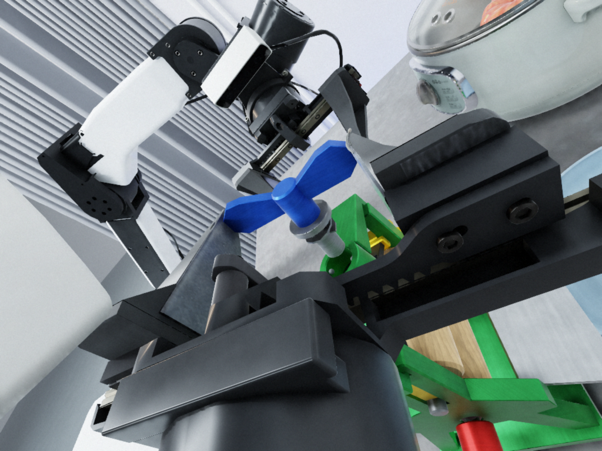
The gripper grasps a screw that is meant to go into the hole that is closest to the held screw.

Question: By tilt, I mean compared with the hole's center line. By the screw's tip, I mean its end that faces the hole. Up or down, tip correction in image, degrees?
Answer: Up 11°
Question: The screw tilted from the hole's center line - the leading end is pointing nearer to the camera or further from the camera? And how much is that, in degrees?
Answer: Further, 5°
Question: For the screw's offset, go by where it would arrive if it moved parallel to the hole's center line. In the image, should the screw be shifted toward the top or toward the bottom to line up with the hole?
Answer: Toward the bottom
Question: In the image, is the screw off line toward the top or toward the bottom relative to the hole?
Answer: Toward the top
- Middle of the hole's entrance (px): (337, 262)
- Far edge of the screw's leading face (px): (331, 246)
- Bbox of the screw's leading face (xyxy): [328, 241, 346, 259]
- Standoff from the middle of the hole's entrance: 5.5 mm
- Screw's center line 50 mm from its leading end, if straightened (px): (270, 202)
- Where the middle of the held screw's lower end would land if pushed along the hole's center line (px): (343, 254)
